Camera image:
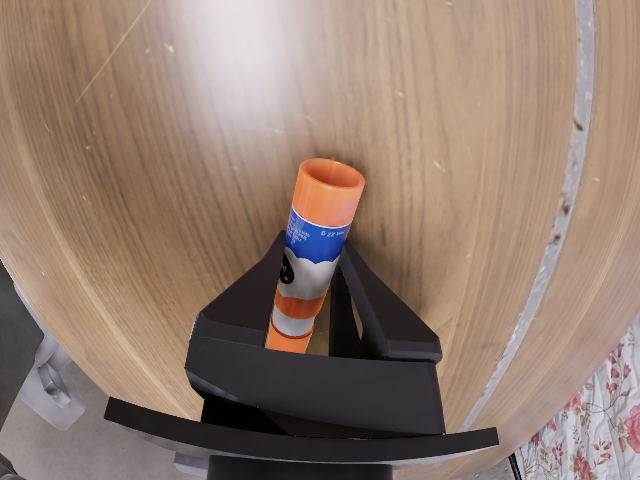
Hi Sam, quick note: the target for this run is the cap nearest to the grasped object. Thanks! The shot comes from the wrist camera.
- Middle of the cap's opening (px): [292, 322]
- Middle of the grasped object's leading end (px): [292, 319]
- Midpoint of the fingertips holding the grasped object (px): [311, 242]
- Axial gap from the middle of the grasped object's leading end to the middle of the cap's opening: 7.2 mm
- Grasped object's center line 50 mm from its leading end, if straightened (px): [310, 252]
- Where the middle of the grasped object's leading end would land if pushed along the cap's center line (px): [290, 327]

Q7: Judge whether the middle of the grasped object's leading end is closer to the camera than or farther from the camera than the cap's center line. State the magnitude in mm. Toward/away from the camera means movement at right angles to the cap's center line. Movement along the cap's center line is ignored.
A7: Closer, 4.3 mm

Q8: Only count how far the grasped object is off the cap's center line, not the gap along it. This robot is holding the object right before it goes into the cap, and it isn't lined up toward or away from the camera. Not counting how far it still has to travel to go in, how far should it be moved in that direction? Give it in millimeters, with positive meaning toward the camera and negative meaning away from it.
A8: -4.3 mm

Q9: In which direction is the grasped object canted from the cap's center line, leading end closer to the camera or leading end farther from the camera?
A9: Farther
